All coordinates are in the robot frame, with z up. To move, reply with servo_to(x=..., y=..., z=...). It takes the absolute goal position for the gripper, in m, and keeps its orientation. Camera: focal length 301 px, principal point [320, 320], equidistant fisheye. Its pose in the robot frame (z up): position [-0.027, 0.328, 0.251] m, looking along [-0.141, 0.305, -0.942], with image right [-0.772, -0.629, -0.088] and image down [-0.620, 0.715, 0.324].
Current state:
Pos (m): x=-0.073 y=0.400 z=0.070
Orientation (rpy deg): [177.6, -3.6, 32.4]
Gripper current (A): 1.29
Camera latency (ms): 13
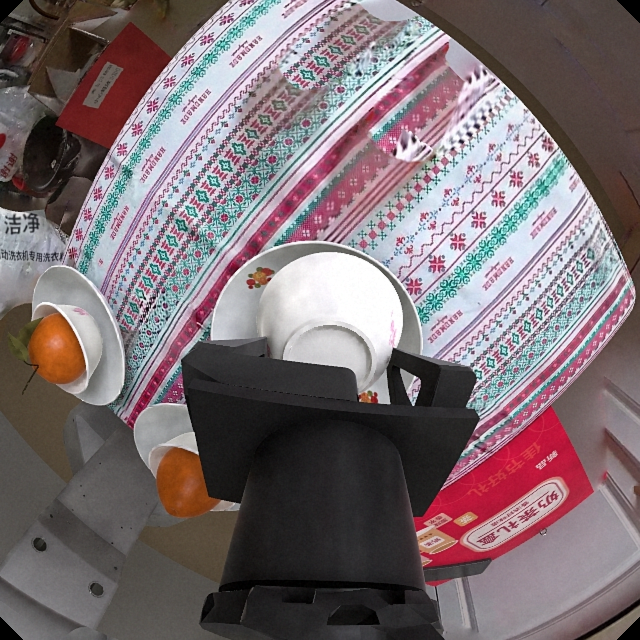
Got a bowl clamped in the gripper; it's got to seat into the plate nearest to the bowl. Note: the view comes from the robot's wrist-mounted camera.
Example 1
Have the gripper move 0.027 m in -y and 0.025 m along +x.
servo_to(x=-0.048, y=0.373, z=0.070)

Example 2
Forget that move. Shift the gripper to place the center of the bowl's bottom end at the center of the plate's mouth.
servo_to(x=-0.079, y=0.429, z=0.064)

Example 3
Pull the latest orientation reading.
[177.6, -3.6, 32.4]
